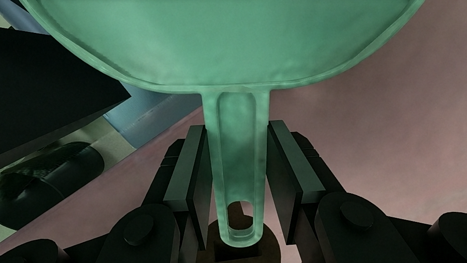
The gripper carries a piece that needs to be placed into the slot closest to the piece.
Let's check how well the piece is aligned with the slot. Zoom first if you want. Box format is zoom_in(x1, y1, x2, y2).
zoom_in(120, 43, 340, 263)
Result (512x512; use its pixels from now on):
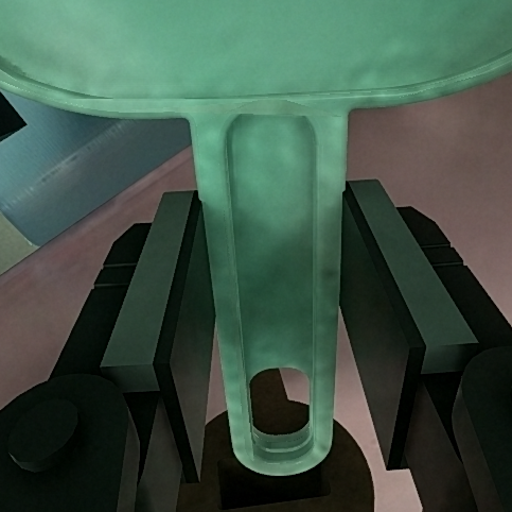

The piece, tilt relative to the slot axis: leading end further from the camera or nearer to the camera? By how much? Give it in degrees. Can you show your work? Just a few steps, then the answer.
If it were straight, the piece would be seen about 37° from end-on
It's seen about 36° from end-on
Its rear end leans 37 - 36 = 1° nearer to the camera, so its leading end points further from the camera
Final answer: 1° further

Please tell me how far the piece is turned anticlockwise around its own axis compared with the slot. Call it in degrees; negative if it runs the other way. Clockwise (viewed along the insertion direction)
-4

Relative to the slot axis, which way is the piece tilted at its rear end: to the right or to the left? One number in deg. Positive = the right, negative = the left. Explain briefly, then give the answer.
Leading end at [282, 461]
50 mm back along its center line: [274, 271]
If it were straight, that would be at [276, 268]
The difference has a component of 1.8 px to the left
At about 5.49 px/mm, that's 1.8 / 5.49 = 0.3 mm
Its rear end leans asin(0.3 / 50) = 0° that way
Final answer: 0

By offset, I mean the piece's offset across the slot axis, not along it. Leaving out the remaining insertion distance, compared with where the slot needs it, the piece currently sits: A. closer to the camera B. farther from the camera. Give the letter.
A

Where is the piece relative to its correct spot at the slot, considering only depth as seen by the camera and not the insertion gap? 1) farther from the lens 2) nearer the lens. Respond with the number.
2
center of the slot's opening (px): [271, 476]
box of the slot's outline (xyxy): [216, 446, 332, 511]
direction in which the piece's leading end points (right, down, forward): [0.05, 0.92, 0.39]
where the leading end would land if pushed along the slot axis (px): [283, 485]
